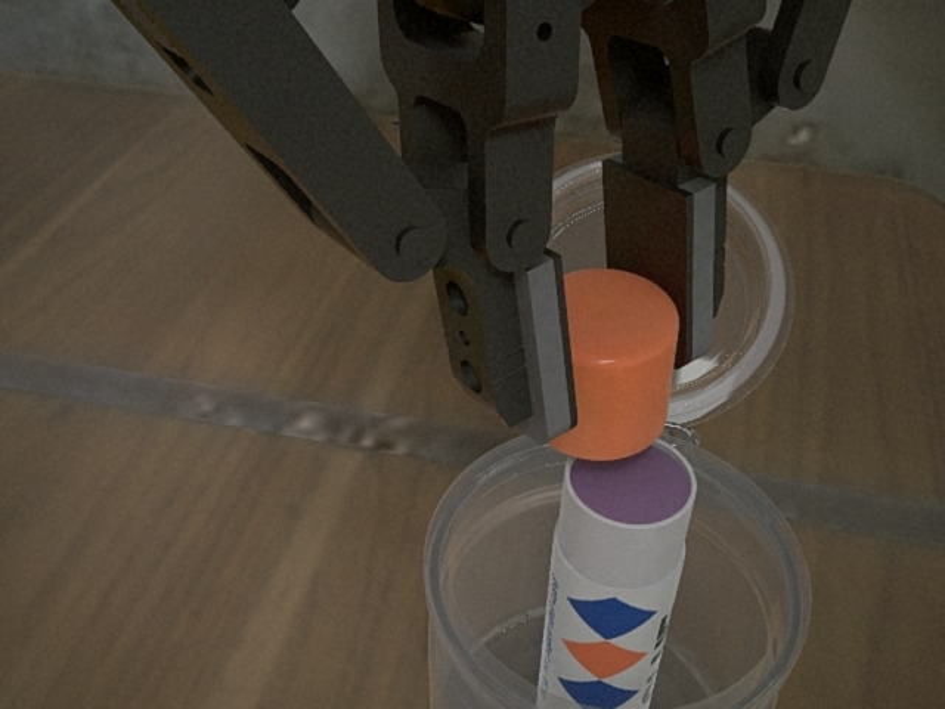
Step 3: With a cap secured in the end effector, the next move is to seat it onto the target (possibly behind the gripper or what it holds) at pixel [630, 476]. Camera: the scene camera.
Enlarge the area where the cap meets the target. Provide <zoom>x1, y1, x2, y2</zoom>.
<zoom>430, 230, 780, 580</zoom>
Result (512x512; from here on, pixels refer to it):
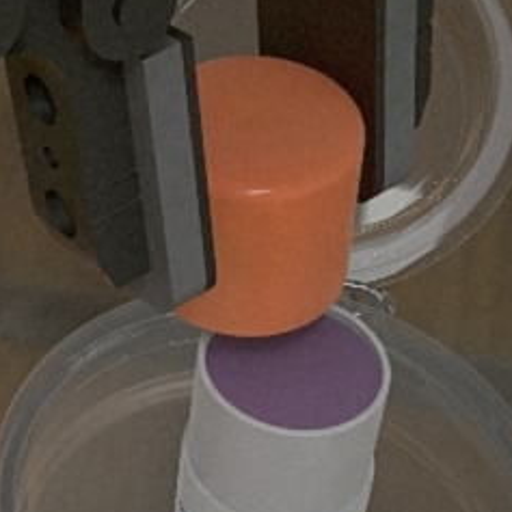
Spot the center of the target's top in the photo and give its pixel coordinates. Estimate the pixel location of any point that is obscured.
(293, 360)
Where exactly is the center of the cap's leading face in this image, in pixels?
(244, 259)
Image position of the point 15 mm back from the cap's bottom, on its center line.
(250, 177)
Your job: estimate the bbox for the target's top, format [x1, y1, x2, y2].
[196, 292, 389, 435]
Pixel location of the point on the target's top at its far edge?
(301, 293)
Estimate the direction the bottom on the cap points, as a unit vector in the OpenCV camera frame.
[0.03, 0.73, 0.68]
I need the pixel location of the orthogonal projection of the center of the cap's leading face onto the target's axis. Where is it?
(298, 326)
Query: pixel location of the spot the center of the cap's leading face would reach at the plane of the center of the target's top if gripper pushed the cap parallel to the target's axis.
(239, 293)
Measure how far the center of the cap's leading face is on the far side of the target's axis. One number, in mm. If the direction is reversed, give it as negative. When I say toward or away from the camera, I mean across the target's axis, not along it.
11
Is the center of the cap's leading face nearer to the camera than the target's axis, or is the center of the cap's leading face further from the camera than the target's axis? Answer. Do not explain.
Further
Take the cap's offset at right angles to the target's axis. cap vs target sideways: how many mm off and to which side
8 mm, left
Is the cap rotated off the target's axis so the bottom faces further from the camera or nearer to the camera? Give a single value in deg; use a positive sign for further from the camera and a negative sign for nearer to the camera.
3
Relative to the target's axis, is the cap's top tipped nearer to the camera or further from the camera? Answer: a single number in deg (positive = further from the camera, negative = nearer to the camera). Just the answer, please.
-3
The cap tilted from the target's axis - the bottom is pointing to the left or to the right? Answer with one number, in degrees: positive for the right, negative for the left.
2
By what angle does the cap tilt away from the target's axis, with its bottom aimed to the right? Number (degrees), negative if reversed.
2
